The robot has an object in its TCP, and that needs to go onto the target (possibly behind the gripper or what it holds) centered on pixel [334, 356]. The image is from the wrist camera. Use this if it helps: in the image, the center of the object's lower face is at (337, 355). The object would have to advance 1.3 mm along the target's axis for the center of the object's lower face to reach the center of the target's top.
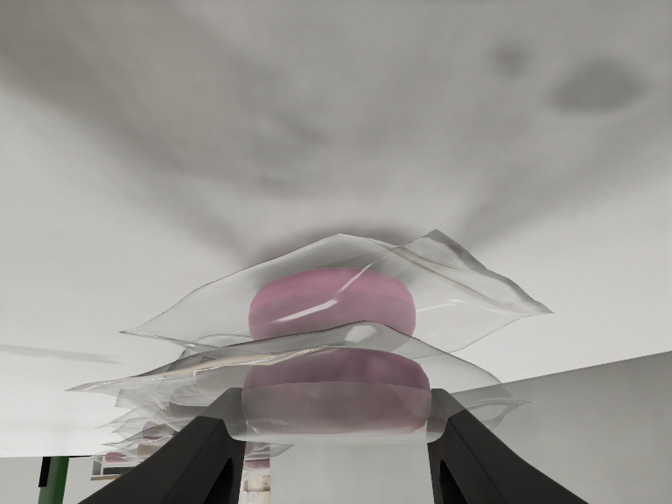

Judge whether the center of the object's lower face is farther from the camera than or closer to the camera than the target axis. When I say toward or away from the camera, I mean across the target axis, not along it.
Closer

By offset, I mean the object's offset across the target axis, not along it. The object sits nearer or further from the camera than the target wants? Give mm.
Nearer, 6.6 mm.

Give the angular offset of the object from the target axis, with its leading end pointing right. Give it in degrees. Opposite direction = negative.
3.1

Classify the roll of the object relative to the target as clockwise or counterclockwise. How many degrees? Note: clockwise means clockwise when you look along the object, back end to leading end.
Clockwise, 2.0 deg

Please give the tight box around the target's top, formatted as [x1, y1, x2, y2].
[190, 316, 468, 379]

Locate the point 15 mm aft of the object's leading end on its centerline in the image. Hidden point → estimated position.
(337, 424)

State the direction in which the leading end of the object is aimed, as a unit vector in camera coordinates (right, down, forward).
[0.00, -0.92, 0.40]

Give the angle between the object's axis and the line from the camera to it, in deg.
78.2 deg

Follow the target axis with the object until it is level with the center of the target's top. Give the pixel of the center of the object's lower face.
(337, 350)

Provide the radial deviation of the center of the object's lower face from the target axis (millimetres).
6.7 mm
